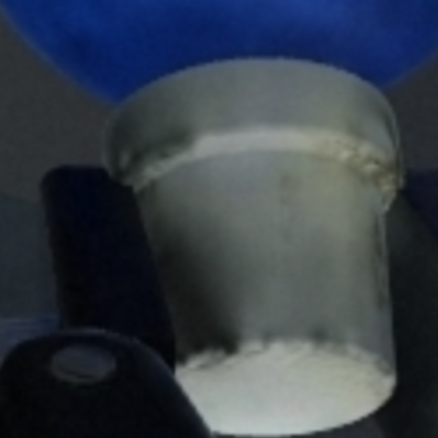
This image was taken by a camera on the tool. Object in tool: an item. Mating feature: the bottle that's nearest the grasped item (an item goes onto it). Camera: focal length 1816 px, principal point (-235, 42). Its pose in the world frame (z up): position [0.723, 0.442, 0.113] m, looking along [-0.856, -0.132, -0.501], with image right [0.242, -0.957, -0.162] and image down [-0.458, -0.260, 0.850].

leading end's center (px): (245, 132)
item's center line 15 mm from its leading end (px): (261, 285)
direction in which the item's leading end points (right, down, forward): [0.05, -0.83, 0.55]
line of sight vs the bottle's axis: 60°
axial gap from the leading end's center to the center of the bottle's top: 0.4 cm
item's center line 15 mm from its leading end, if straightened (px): (239, 287)
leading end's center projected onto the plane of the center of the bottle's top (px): (246, 96)
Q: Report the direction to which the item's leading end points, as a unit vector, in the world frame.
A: [-0.08, 0.09, -0.99]
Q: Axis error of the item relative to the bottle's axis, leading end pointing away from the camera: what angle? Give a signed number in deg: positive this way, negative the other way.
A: 2
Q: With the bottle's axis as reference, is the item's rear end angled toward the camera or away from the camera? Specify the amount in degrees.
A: 2° toward
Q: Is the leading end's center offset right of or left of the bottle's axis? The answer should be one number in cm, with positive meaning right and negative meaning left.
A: 0.0
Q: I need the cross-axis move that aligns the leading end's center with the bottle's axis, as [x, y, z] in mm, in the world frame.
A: [0.3, -0.1, 0.0]
